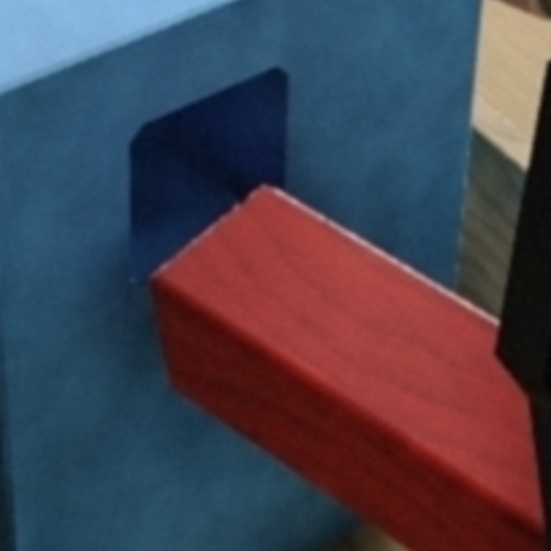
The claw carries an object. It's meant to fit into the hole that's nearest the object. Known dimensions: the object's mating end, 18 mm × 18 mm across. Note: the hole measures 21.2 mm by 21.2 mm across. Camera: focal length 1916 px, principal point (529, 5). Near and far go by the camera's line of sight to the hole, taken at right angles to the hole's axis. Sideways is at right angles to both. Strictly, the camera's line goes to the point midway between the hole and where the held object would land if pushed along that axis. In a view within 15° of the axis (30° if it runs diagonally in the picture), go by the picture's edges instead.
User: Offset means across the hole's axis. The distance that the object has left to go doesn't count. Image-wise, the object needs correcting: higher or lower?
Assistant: Higher
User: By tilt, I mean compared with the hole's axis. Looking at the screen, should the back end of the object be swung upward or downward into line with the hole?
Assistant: downward
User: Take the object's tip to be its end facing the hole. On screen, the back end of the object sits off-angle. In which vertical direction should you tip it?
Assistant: Down
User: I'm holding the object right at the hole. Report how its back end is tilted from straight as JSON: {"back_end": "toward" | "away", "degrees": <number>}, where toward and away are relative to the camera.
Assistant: {"back_end": "away", "degrees": 5}
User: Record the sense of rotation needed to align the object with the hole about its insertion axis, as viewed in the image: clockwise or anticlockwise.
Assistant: clockwise
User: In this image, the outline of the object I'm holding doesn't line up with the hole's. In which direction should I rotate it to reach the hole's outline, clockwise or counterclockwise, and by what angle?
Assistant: Clockwise, 11°.
